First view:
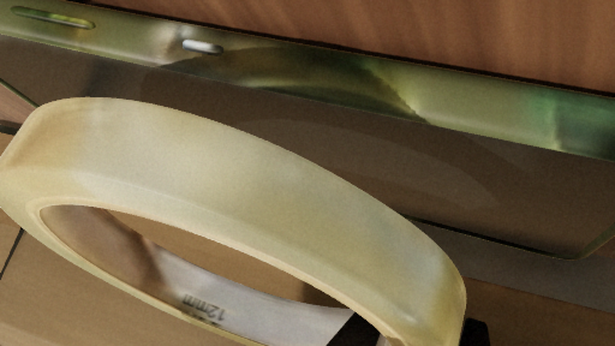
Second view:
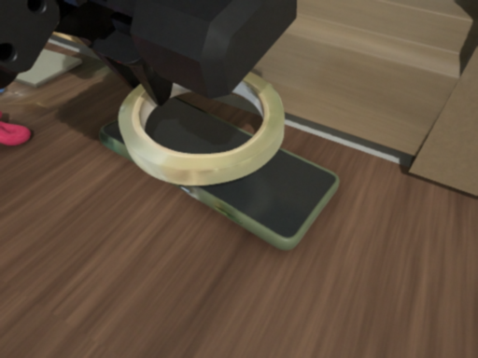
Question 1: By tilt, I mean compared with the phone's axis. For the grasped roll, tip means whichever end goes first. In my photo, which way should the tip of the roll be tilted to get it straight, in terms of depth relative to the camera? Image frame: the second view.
Toward the camera
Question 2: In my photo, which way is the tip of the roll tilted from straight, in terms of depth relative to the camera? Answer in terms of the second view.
Away from the camera
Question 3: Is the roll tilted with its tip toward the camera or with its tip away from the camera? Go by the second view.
It's tilted 9° with its tip away from the camera.
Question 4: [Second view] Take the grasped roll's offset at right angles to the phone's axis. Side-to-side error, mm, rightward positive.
-7.7 mm
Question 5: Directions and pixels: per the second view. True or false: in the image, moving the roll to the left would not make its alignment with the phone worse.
False
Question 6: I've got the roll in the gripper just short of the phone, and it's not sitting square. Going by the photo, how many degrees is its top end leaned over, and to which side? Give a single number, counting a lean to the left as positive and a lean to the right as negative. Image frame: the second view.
7°
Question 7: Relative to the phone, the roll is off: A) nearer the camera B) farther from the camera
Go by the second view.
A
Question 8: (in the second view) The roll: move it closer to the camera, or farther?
Farther
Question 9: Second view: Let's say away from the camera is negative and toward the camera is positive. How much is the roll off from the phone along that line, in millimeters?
+4.0 mm
